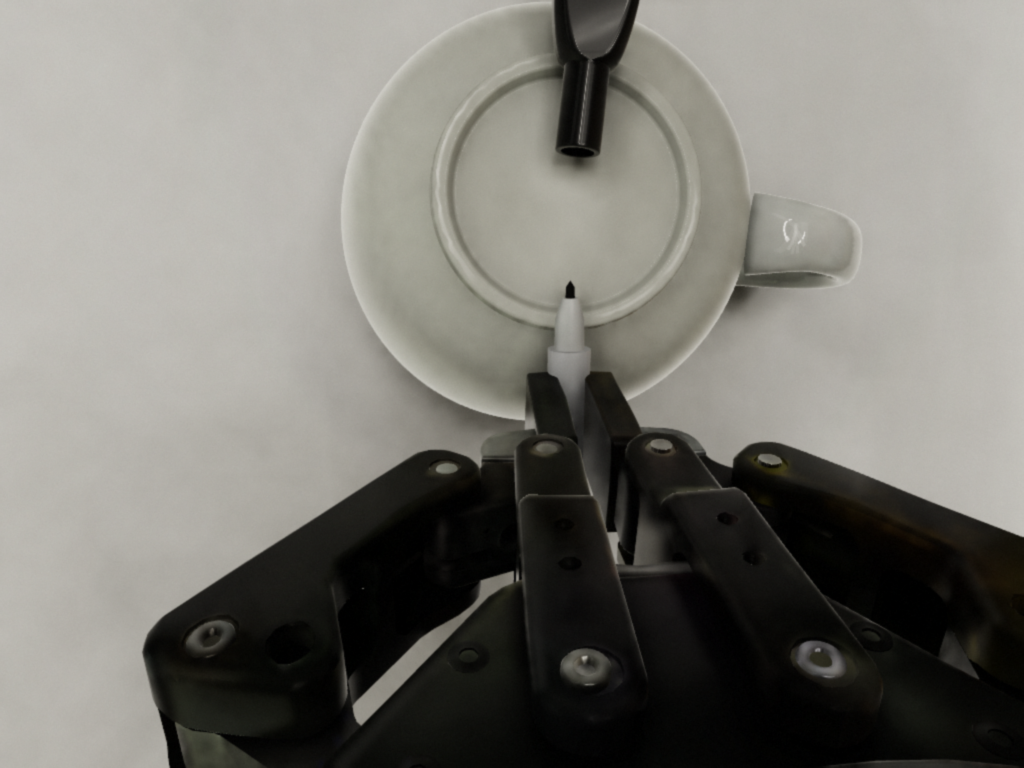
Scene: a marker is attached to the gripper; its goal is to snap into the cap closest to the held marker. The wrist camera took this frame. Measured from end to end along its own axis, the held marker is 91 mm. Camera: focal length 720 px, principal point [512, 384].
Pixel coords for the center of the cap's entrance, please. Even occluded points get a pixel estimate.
[577, 152]
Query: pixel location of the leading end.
[570, 280]
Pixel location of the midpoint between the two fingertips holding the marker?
[565, 409]
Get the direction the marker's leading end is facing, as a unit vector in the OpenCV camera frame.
[0.00, -0.97, -0.26]
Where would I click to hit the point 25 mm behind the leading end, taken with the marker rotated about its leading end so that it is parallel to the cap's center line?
[557, 388]
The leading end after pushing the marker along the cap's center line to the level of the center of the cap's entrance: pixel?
[584, 156]
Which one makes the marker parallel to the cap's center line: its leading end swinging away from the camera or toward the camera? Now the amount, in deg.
Away, 12.0 degrees
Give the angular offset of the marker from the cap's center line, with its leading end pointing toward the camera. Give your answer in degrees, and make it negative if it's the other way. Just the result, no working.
+12.0
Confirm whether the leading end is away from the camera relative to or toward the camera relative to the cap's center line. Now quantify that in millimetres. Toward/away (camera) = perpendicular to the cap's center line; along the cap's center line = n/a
Away, 2.9 mm
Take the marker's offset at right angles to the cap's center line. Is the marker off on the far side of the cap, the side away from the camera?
Yes
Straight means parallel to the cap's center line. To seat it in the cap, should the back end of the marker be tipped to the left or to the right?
left
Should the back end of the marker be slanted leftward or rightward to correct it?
It should be slanted leftward.
